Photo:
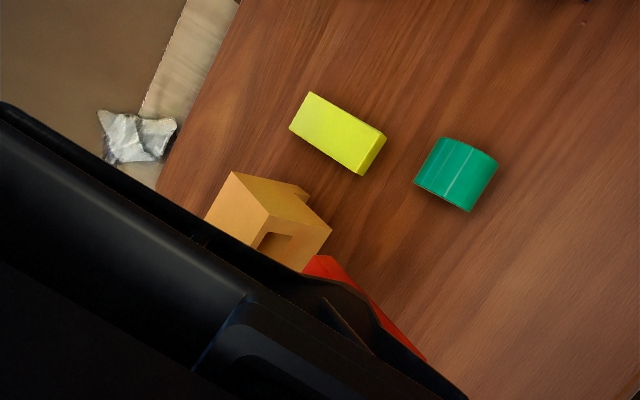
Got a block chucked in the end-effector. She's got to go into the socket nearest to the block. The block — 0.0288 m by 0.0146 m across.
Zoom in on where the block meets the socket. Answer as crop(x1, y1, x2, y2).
crop(180, 170, 360, 350)
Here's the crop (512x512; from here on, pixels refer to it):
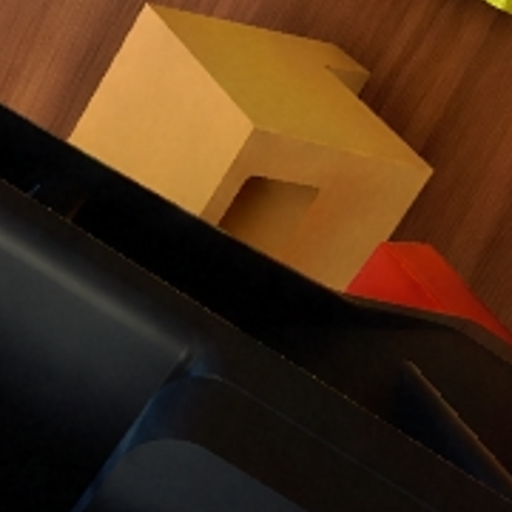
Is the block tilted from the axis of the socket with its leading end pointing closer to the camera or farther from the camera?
Closer
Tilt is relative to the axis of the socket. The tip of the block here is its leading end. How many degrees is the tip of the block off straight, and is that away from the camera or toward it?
6°, toward the camera
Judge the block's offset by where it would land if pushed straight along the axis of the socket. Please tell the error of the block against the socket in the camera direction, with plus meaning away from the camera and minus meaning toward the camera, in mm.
+8.3 mm
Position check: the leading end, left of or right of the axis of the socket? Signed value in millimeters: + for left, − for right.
-10.6
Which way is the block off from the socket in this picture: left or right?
right
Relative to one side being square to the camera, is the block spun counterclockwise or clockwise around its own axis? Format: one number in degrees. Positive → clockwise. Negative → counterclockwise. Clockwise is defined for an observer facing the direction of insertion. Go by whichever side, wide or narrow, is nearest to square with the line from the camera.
-29
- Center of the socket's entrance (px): (240, 255)
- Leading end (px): (358, 302)
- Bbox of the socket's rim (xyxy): [154, 173, 322, 326]
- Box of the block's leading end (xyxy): [284, 237, 428, 367]
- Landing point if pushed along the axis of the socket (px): (305, 238)
